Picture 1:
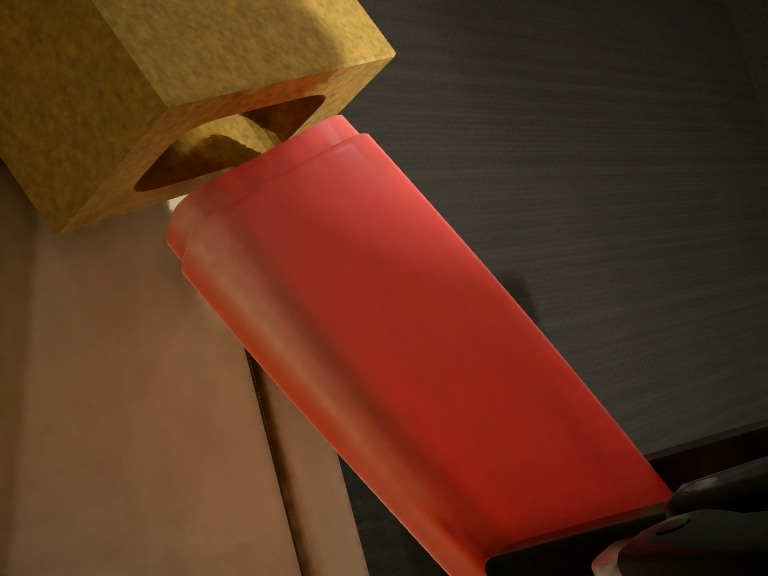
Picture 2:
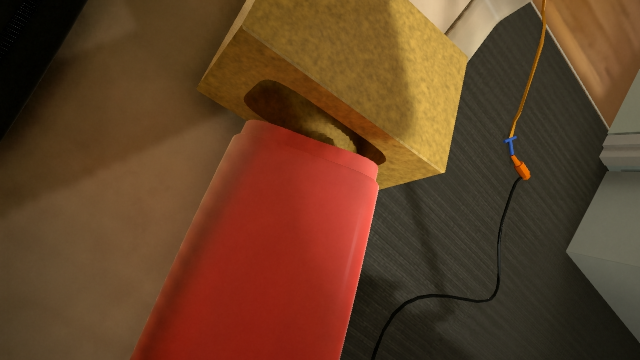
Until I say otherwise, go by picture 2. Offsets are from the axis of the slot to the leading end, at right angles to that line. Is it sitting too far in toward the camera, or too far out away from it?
Too far out away from it
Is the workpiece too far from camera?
Yes
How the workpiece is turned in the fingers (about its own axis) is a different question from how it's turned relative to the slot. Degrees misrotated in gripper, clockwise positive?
-19°
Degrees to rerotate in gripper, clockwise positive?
+19°
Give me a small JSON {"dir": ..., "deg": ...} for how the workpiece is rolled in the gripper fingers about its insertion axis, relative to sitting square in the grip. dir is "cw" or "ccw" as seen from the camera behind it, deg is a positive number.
{"dir": "ccw", "deg": 19}
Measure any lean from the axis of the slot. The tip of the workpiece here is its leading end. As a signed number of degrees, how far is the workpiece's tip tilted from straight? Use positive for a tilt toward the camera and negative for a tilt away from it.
-9°
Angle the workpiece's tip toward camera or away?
toward
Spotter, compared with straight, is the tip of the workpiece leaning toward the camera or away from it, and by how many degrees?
Away from the camera, 9°
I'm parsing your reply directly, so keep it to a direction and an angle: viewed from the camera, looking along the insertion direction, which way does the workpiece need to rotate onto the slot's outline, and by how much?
clockwise 25°
